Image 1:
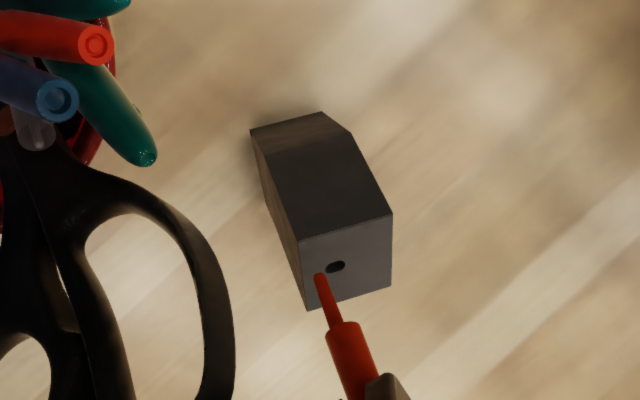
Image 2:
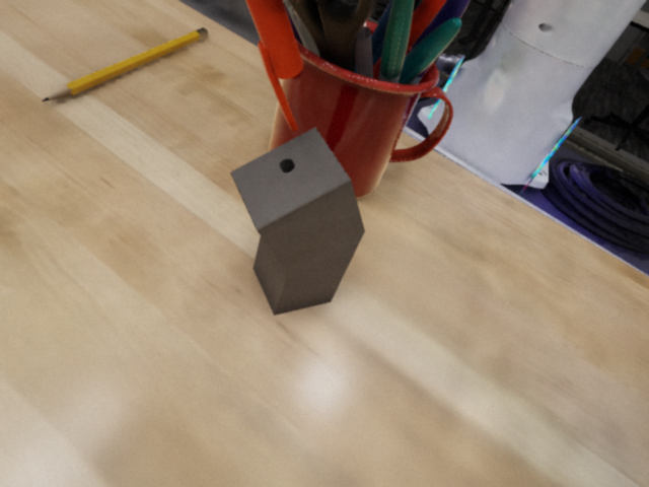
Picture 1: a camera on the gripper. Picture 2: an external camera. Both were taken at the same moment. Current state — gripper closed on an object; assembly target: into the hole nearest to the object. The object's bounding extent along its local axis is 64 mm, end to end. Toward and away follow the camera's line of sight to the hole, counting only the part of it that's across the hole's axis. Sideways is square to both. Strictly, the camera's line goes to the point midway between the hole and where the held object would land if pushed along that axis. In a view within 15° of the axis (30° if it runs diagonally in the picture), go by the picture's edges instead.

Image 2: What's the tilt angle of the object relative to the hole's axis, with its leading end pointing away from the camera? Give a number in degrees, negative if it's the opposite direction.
-1
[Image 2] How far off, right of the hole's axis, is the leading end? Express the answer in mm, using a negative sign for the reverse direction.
+7.5
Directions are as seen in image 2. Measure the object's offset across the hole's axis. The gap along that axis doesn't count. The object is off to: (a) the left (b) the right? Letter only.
b
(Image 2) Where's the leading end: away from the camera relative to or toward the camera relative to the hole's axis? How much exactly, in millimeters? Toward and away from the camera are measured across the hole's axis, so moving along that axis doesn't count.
away, 7.7 mm
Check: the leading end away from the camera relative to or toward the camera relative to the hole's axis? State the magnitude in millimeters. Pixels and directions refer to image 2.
away, 7.7 mm
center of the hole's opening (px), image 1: (335, 266)
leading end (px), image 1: (317, 274)
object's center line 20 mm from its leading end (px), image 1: (339, 333)
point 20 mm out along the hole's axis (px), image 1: (358, 321)
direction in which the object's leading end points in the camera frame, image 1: [-0.29, -0.71, 0.65]
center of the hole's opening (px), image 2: (287, 165)
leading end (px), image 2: (295, 129)
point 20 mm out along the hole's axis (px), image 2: (268, 125)
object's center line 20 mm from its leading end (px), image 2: (276, 84)
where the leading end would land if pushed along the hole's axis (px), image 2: (300, 142)
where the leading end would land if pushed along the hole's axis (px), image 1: (310, 256)
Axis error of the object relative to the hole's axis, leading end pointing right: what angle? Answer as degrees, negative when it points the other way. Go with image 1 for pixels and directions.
+1
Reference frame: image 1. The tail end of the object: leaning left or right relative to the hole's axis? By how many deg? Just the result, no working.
left, 1°
